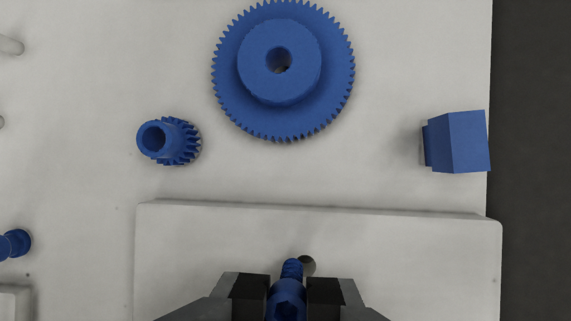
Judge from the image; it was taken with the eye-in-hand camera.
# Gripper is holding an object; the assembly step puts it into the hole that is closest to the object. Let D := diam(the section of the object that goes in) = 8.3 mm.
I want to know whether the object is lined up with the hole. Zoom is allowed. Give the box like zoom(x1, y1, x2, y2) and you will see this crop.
zoom(230, 220, 330, 320)
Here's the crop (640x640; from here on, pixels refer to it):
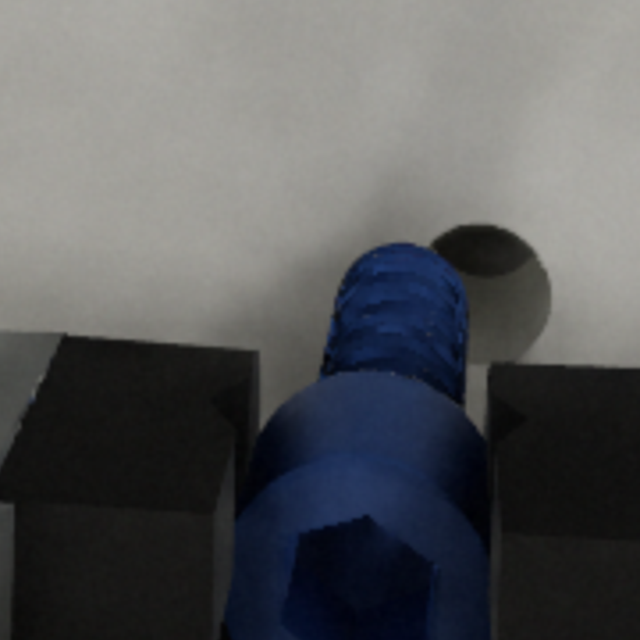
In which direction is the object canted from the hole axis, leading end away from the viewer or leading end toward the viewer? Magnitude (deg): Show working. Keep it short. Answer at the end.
If it were straight, the object would be seen about 23° from end-on
It's seen about 25° from end-on
Its tail end leans 25 - 23 = 2° away from the viewer, so its leading end points toward the viewer
Final answer: Toward, 2 deg
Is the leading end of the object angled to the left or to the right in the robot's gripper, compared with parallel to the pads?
Right
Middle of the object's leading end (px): (402, 302)
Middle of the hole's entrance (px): (480, 295)
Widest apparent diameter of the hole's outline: 141 px
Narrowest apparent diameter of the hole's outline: 134 px
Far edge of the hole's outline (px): (472, 364)
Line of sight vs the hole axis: 22 deg
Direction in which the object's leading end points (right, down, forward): [0.10, -0.04, 0.99]
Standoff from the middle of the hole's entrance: 4.4 mm
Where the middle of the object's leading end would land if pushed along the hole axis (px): (407, 274)
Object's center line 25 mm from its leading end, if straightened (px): (366, 522)
